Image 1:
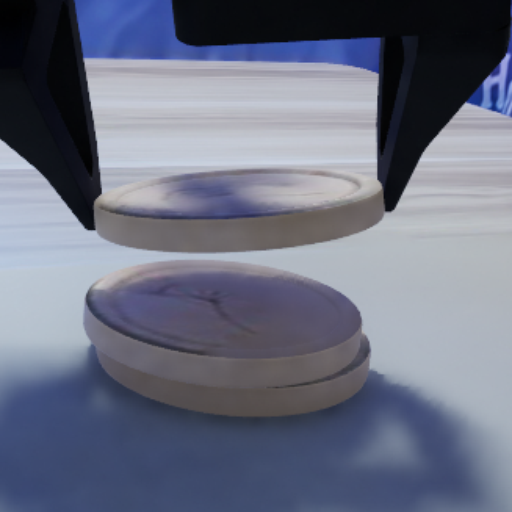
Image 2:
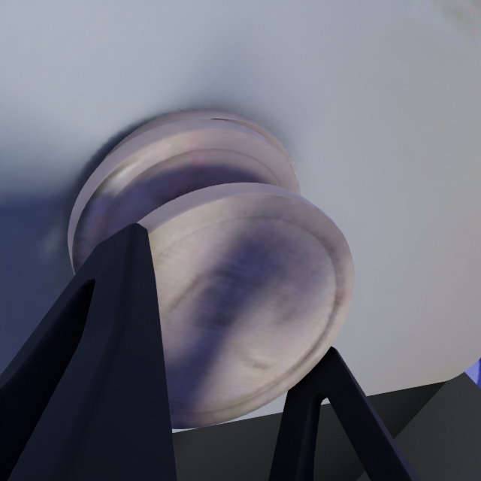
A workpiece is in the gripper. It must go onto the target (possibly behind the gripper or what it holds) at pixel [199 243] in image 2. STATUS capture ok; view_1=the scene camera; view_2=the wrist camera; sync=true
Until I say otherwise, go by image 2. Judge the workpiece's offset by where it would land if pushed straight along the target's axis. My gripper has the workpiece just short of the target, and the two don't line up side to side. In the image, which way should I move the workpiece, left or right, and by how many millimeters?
Right, 3.3 mm

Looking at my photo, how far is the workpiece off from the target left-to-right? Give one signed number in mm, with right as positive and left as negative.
-3.3 mm

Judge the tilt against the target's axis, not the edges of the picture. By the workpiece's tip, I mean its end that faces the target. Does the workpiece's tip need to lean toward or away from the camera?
It needs to lean toward the camera.

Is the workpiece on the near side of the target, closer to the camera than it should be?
No

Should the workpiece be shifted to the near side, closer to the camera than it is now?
Yes
